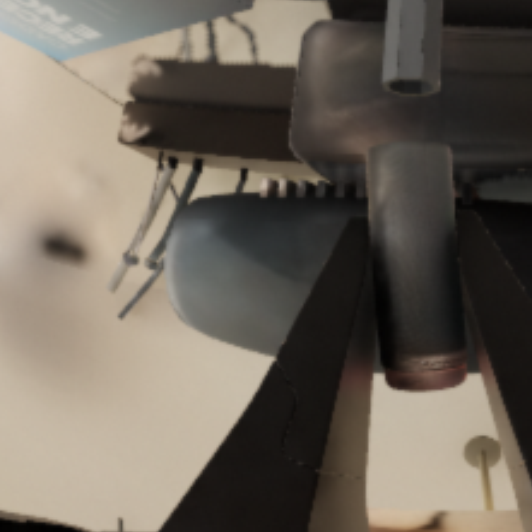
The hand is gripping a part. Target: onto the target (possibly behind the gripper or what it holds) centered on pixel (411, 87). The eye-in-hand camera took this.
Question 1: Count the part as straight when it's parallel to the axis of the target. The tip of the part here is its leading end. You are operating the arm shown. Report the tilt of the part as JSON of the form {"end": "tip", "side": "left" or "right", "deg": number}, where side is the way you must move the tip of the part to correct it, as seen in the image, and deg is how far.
{"end": "tip", "side": "right", "deg": 5}

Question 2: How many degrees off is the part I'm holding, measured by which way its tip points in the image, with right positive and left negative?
-5°

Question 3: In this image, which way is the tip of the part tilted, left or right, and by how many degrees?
Left, 5 degrees
